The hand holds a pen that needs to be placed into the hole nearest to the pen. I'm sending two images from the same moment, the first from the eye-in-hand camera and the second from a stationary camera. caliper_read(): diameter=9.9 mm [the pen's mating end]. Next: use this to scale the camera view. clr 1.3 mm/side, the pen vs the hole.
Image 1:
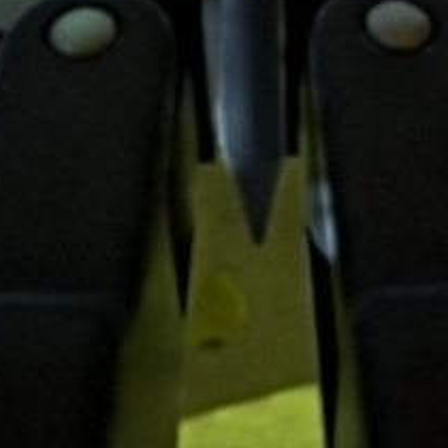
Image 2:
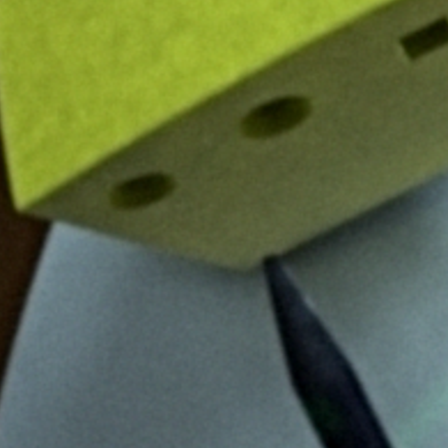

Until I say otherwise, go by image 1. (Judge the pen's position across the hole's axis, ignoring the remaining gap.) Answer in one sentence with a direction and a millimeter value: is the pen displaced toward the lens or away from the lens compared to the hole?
It is displaced 1.1 mm away from the lens.
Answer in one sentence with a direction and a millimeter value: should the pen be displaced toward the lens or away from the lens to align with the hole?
It should be displaced 1.1 mm toward the lens.
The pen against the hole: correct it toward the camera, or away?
toward the camera
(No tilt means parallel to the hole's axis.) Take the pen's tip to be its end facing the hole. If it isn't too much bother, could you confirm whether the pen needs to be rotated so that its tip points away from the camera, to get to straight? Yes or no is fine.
Yes
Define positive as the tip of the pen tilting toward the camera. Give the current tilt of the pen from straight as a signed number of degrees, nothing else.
14
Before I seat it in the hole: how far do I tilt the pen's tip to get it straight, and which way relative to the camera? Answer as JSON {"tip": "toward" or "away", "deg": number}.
{"tip": "away", "deg": 14}
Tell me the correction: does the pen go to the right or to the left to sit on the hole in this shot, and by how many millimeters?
To the left, 8.9 millimeters
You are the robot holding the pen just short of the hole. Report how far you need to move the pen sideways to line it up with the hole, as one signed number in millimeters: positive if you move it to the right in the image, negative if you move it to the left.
-8.9 mm
